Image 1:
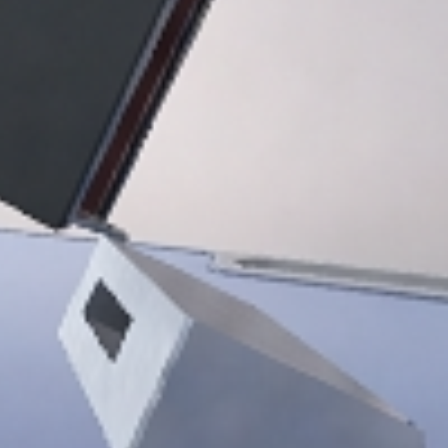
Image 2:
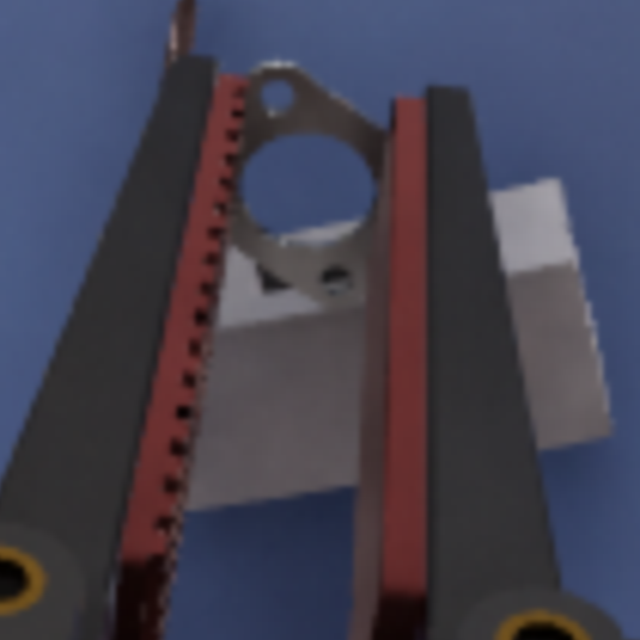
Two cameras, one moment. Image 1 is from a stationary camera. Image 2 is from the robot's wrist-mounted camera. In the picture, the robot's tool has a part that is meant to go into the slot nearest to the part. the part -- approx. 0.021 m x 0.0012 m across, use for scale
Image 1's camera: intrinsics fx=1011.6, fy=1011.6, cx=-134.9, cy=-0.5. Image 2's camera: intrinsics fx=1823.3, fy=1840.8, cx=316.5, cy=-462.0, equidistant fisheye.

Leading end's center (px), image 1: [128, 238]
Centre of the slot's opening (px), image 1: [105, 316]
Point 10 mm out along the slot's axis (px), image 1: [36, 282]
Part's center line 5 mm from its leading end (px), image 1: [93, 222]
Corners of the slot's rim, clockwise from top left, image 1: [98, 275], [133, 319], [112, 365], [81, 313]
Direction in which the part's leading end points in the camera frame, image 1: [0.91, 0.41, -0.06]
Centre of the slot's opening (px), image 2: [365, 260]
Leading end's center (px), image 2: [345, 305]
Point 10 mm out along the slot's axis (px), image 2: [344, 187]
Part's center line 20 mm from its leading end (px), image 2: [295, 149]
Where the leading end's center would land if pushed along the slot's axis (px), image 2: [349, 319]
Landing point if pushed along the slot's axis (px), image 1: [141, 244]
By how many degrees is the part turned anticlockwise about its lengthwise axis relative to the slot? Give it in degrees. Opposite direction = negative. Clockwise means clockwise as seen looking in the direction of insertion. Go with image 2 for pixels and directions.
-2
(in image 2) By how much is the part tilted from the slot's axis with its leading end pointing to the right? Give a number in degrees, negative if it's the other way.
1
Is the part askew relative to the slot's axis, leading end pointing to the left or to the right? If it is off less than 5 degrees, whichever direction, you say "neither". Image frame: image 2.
neither
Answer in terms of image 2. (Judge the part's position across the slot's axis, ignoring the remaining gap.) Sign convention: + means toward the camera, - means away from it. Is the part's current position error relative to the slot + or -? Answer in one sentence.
The error is +.
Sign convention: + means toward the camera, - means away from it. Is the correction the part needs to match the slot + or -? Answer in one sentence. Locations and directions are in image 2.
The correction is -.
